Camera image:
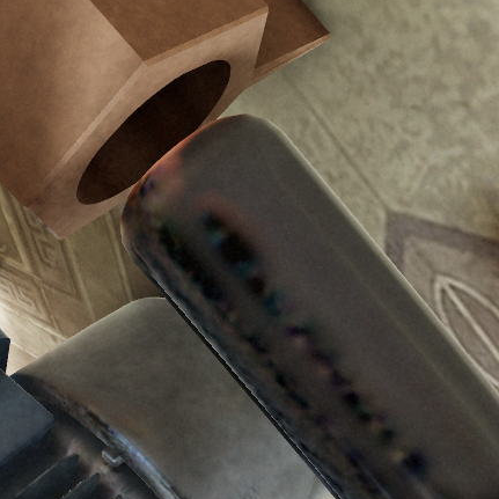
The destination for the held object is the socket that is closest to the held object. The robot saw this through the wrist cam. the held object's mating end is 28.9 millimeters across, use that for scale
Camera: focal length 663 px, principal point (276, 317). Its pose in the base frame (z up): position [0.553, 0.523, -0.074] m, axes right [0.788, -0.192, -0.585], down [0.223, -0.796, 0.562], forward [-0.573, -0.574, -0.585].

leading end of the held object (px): (177, 160)
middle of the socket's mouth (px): (155, 136)
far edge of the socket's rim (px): (172, 154)
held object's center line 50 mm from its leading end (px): (394, 422)
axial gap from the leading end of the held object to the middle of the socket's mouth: 6.1 mm
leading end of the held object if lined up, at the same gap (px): (182, 166)
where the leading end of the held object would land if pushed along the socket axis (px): (149, 129)

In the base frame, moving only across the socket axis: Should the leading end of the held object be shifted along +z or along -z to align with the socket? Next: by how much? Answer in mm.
-z, 3.2 mm

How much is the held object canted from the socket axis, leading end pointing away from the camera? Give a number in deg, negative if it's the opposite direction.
-0.1

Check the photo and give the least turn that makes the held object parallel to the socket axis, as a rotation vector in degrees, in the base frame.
[1, 1, 1]

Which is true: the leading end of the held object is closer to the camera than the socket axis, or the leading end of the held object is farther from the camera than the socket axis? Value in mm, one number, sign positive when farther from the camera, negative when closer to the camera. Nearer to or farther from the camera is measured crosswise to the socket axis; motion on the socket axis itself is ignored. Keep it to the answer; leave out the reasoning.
-5.1

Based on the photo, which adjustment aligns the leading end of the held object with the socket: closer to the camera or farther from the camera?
farther

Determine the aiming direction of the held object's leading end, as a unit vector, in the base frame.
[-0.64, 0.76, -0.03]

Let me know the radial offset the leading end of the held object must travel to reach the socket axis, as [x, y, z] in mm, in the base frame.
[-3.0, -2.6, -3.2]

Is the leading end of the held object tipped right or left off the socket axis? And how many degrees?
right, 2.0°

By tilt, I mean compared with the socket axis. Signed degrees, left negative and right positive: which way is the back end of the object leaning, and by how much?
-2.0°
